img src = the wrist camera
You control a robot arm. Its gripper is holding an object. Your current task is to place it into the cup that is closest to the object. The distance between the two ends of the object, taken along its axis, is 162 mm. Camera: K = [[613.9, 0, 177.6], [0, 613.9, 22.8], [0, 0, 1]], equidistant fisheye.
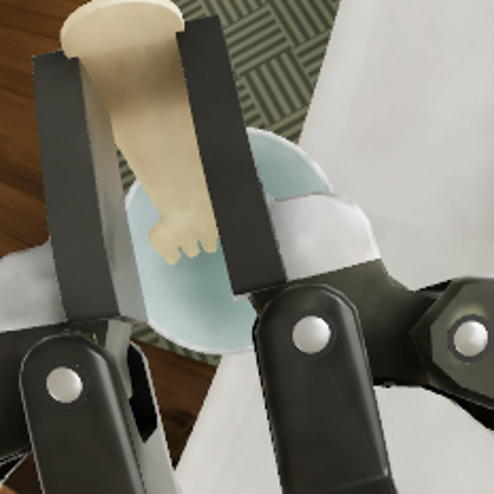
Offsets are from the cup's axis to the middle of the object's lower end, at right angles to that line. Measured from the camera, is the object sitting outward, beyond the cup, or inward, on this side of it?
Outward

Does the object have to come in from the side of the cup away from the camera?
Yes

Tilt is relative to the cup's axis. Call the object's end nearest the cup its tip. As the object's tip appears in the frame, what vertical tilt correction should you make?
Tip tilted up

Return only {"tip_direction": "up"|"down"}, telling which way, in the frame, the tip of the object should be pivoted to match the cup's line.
{"tip_direction": "up"}

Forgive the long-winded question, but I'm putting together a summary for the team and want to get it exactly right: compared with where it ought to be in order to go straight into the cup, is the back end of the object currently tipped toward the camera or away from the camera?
Toward

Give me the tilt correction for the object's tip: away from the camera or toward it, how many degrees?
Toward the camera, 9°

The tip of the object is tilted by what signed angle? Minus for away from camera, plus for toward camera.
-9°

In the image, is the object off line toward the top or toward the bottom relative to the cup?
Toward the bottom

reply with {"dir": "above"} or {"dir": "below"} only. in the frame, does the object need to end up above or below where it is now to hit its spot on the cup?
{"dir": "above"}
